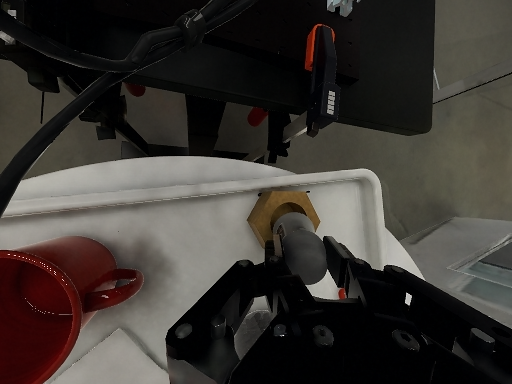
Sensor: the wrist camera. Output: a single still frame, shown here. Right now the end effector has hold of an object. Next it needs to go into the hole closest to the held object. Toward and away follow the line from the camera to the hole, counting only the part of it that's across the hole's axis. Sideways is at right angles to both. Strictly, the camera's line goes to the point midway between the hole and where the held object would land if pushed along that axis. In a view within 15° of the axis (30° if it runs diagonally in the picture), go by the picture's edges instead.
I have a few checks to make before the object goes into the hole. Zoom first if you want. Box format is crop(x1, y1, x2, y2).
crop(240, 180, 380, 320)
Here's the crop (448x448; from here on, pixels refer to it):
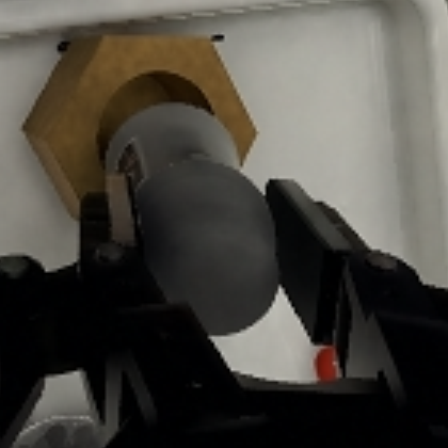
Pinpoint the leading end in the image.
(170, 165)
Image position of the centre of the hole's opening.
(158, 137)
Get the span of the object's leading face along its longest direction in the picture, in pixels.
133 px
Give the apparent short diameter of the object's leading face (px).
124 px
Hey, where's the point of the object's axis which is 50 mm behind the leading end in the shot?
(200, 240)
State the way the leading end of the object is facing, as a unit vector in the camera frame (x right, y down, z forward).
[0.04, -0.17, 0.98]
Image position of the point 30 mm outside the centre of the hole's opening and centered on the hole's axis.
(204, 151)
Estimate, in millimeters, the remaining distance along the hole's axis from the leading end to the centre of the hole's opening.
9.6 mm
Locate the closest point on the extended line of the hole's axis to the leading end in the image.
(172, 141)
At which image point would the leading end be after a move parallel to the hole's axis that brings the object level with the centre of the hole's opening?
(157, 160)
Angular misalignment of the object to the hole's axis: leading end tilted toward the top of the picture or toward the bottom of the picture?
Up
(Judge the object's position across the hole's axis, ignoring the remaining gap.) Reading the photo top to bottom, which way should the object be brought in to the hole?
Toward the top
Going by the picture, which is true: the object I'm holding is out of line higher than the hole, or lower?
lower
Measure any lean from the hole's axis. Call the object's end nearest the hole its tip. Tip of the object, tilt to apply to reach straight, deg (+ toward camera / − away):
14°
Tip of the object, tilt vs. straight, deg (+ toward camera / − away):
-14°
